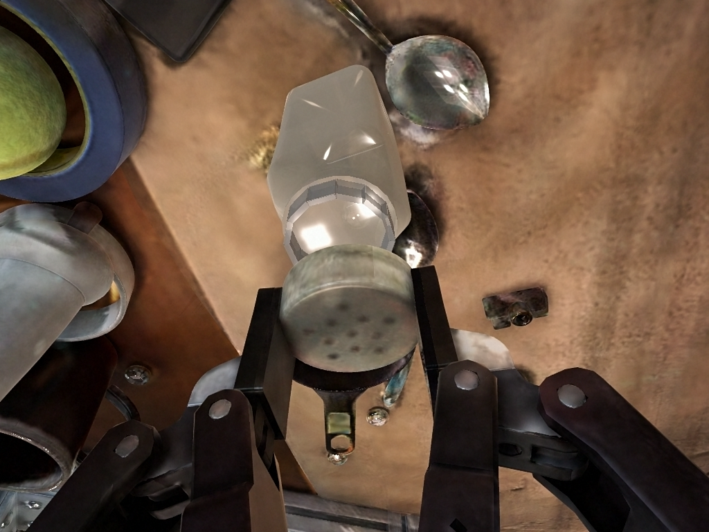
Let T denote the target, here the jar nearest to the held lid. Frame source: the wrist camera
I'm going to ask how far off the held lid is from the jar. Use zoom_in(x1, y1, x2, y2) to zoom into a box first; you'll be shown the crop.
zoom_in(230, 140, 450, 360)
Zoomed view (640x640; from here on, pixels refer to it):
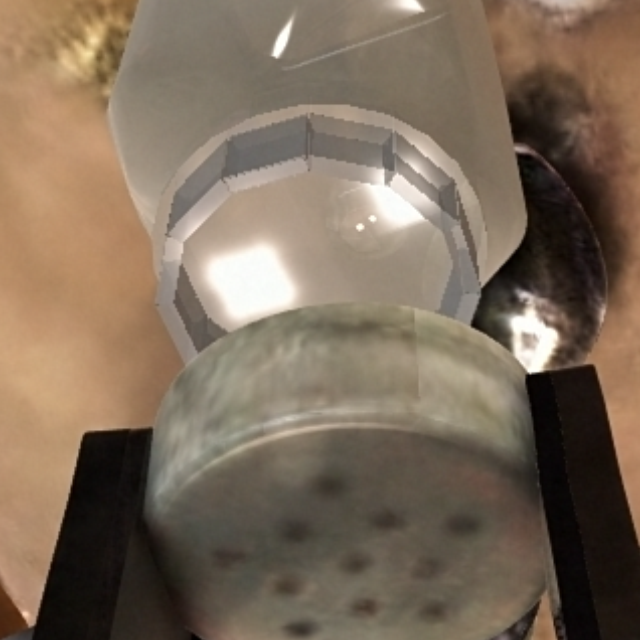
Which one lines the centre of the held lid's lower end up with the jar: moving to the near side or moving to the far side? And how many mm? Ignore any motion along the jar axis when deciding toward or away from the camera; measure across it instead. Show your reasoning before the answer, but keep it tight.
Leading end at x=351, y=439, jar at x=317, y=298
Gap along the axis ≈ 14.8 mm
Pushed straight on, it lands at x=351, y=352
Its miss has a component of 53.3 px to the far side
Scale that way ≈ 7.23 px/mm
Offset = 53.3 / 7.23 = 7.4 mm
So: Near side, 7.4 mm
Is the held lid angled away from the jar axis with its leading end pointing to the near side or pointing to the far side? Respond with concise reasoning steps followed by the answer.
Leading end at x=351, y=439
10 mm back along its center line: x=352, y=516
If it were straight, that would be at x=351, y=507
The difference has a component of 8.6 px to the far side
At about 7.26 px/mm, that's 8.6 / 7.26 = 1.2 mm
Its rear end leans asin(1.2 / 10) = 7° that way, so its leading end points to the near side
So: Near side
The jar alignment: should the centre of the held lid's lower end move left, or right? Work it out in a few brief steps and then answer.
Leading end at x=351, y=439, jar at x=317, y=298
Gap along the axis ≈ 14.8 mm
Pushed straight on, it lands at x=351, y=352
Its miss has a component of 34.5 px right
Scale that way ≈ 9.04 px/mm
Offset = 34.5 / 9.04 = 3.8 mm
So: Left
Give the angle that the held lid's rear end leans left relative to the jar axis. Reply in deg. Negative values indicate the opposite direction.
-1
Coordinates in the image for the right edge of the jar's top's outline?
x=479, y=300
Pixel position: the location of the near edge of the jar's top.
x=318, y=155
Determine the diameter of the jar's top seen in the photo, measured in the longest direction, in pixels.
323 px
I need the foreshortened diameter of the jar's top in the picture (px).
262 px
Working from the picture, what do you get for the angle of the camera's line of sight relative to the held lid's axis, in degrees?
49°
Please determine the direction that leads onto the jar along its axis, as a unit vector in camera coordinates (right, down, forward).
[-0.01, -0.62, 0.78]
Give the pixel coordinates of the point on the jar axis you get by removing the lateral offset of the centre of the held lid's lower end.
x=314, y=384
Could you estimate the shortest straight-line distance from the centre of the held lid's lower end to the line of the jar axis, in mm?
8.3 mm
